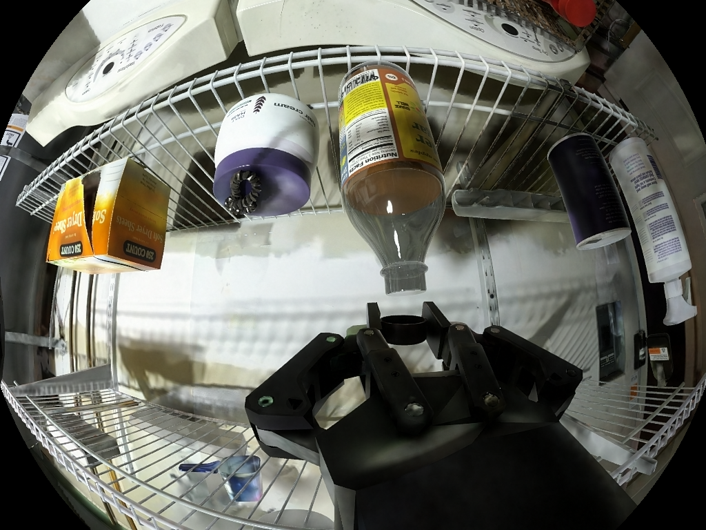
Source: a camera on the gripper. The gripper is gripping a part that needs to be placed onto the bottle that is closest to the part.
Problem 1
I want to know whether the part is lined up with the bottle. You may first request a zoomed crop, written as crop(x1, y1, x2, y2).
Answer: crop(340, 260, 440, 360)
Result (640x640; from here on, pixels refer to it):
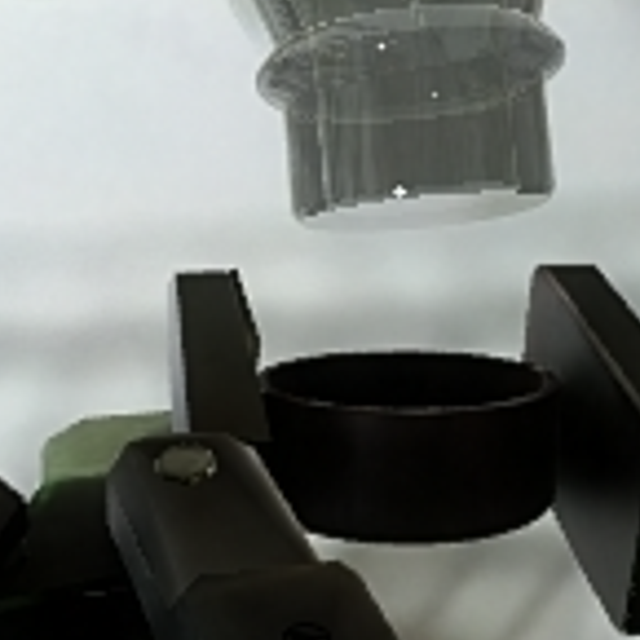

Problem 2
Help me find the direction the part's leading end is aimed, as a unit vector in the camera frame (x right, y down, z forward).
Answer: [0.00, -1.00, 0.01]

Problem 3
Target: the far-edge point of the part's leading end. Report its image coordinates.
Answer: [409, 349]

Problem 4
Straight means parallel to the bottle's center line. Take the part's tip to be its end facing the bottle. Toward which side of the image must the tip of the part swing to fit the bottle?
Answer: Left

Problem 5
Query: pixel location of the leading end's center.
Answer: [406, 378]

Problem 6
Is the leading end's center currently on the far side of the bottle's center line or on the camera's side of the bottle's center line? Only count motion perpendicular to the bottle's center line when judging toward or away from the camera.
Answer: Far side

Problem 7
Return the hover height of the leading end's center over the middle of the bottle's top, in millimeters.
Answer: 14.5 mm

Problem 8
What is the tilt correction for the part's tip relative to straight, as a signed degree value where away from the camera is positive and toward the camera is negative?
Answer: +14°

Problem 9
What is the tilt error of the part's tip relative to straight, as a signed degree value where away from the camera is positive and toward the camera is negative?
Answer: -14°

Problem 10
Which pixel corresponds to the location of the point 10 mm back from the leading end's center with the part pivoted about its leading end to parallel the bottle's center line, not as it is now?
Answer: [413, 480]

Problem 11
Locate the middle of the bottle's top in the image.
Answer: [423, 215]

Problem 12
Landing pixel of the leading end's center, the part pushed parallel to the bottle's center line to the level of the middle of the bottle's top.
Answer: [396, 230]

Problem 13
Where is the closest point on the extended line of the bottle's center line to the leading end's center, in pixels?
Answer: [434, 371]

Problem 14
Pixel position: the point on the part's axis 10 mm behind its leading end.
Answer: [404, 477]

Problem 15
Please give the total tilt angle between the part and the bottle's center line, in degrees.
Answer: 15°
